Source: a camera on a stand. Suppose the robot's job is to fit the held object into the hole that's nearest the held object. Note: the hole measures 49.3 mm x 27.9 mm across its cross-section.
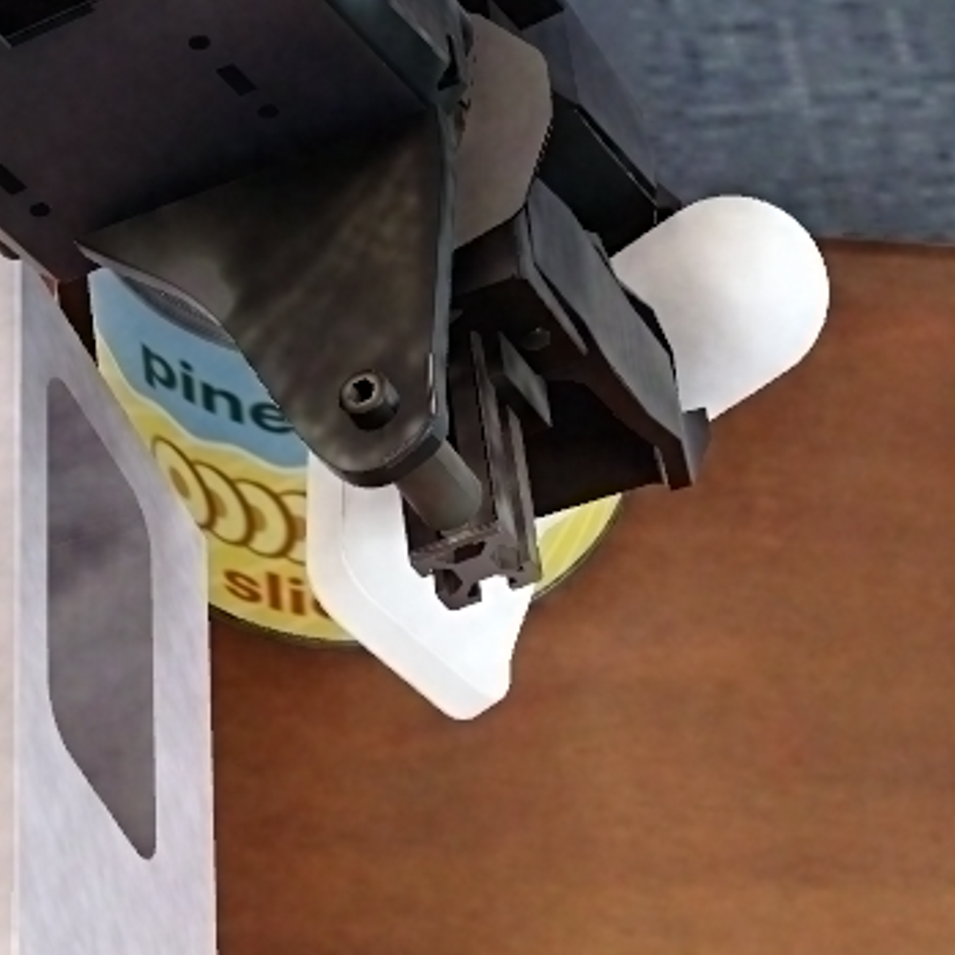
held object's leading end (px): (389, 520)
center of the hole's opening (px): (101, 615)
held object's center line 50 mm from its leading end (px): (759, 265)
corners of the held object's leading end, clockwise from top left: (308, 306), (471, 448), (474, 742), (301, 598)
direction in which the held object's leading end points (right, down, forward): [-0.76, 0.51, 0.41]
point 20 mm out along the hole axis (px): (282, 565)
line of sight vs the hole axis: 73 degrees
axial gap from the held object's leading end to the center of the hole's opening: 29 mm
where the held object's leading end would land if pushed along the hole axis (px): (133, 591)
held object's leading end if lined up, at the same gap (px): (362, 542)

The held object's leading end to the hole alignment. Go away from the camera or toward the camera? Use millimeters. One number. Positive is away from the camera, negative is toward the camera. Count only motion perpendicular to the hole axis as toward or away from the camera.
-13

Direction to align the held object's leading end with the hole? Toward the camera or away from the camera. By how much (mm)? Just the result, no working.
toward, 13 mm

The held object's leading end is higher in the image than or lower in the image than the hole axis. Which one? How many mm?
higher, 1 mm

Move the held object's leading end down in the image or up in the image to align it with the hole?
down

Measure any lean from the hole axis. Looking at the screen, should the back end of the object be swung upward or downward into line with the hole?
downward

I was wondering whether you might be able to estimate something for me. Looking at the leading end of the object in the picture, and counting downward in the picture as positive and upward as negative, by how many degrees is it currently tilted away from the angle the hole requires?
+17°

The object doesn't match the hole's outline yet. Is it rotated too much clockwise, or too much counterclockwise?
It's rotated too much clockwise.

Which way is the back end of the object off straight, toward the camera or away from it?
Toward the camera, by 13°.

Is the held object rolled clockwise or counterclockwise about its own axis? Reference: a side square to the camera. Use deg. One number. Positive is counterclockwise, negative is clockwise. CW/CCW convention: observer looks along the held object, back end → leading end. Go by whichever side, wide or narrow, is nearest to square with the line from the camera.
32

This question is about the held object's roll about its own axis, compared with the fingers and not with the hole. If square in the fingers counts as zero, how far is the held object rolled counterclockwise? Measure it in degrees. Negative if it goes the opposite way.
-14
